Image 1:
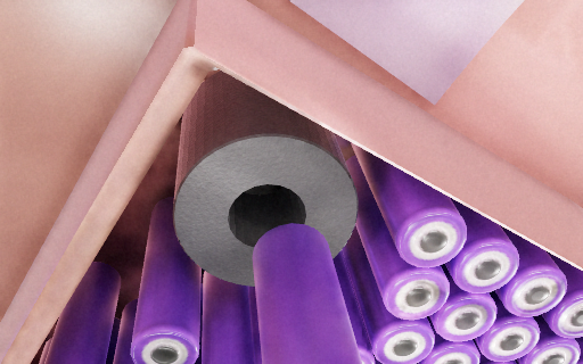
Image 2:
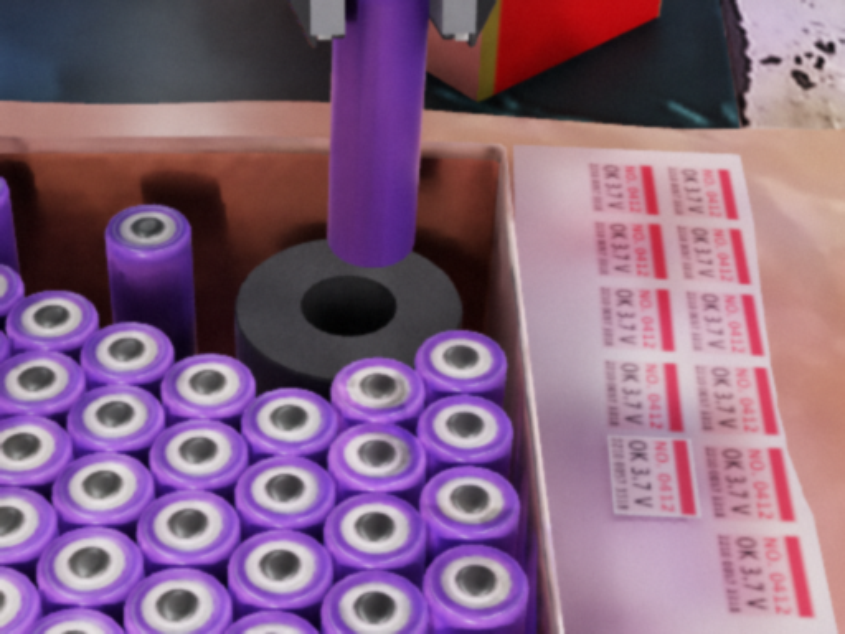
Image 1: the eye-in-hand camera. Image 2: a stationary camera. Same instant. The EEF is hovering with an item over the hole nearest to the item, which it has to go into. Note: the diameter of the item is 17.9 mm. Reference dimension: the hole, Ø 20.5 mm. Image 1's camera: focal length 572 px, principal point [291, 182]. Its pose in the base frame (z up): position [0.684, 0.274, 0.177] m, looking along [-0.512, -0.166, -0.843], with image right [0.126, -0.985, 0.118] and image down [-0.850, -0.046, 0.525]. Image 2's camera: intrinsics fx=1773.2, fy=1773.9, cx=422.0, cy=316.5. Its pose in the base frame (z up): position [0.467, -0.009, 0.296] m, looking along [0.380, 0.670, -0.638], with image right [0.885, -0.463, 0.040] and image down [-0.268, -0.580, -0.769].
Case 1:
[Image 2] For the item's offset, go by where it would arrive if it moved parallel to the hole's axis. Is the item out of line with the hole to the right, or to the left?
right
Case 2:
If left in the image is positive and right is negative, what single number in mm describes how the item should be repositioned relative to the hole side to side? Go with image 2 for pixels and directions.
+4.3 mm
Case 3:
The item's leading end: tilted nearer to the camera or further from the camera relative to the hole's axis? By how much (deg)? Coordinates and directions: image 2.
Nearer, 1°
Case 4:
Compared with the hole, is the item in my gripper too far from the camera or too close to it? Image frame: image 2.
It's too close to the camera.
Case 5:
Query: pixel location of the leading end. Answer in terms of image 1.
[290, 252]
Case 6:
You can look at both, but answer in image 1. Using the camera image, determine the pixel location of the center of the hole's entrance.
[267, 217]
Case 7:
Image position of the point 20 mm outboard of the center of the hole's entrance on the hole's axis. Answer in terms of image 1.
[274, 267]
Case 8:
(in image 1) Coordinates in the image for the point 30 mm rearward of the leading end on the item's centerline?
[308, 349]
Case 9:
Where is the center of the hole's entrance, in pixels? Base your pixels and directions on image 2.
[348, 305]
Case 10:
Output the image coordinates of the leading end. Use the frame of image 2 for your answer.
[370, 243]
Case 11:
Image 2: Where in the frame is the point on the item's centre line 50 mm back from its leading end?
[380, 32]
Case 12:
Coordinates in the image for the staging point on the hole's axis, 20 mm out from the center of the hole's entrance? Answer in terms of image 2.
[350, 230]
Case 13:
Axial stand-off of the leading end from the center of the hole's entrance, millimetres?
18.2 mm
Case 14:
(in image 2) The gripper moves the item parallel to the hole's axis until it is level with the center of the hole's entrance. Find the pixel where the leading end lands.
[368, 311]
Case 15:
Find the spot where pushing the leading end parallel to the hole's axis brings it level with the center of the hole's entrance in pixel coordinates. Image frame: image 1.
[282, 208]
